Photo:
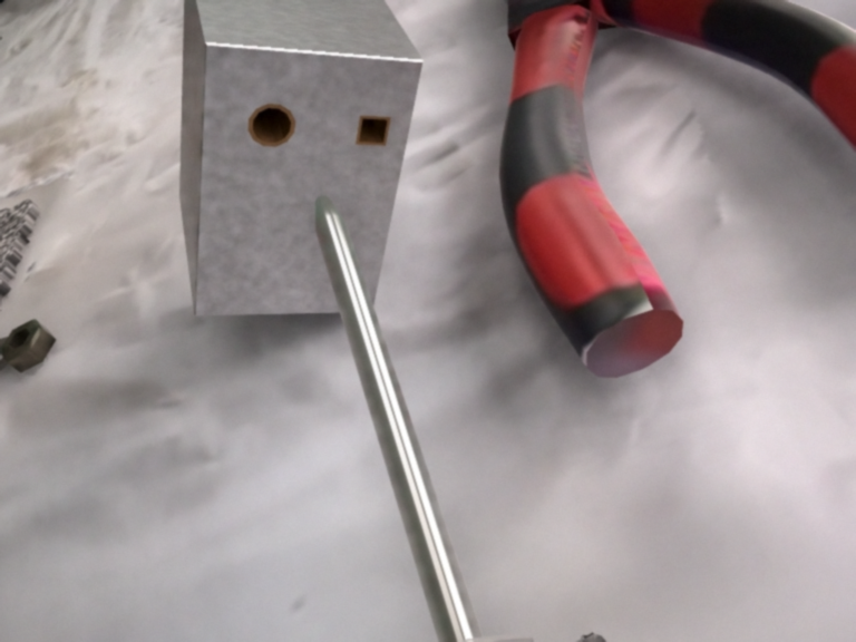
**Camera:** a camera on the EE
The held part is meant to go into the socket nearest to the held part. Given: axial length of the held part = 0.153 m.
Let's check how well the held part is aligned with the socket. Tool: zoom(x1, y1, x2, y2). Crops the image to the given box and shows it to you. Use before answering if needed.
zoom(140, 10, 470, 340)
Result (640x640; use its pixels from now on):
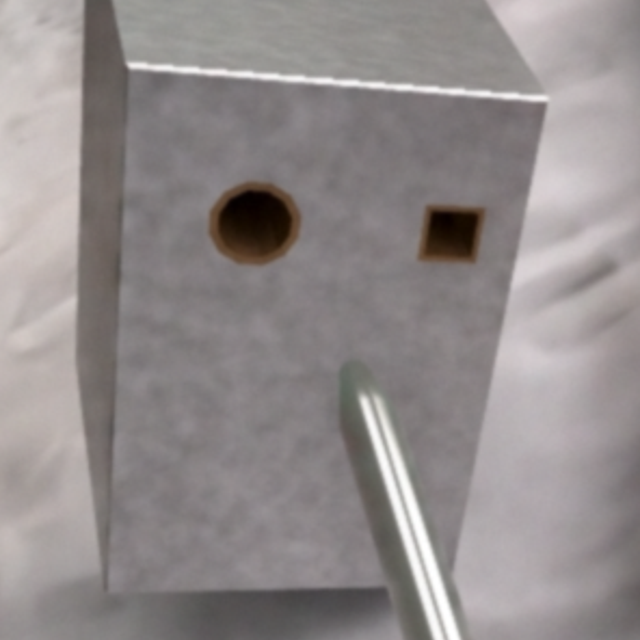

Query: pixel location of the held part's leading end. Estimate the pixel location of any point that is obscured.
x=353, y=370

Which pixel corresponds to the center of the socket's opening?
x=254, y=224

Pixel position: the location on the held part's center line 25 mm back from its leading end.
x=423, y=593

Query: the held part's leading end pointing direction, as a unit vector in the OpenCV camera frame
[-0.28, -0.75, 0.59]

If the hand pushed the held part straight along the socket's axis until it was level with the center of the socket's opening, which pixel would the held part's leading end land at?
x=297, y=211

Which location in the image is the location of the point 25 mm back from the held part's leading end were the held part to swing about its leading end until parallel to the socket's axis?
x=416, y=553

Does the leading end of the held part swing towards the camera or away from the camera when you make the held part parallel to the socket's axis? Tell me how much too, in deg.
away, 10°

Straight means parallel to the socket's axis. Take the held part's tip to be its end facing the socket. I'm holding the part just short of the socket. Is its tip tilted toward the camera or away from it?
Toward the camera.

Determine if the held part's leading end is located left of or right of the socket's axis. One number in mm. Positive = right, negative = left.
4.3

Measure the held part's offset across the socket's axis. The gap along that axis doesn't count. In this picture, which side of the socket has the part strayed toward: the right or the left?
It has strayed toward the right.
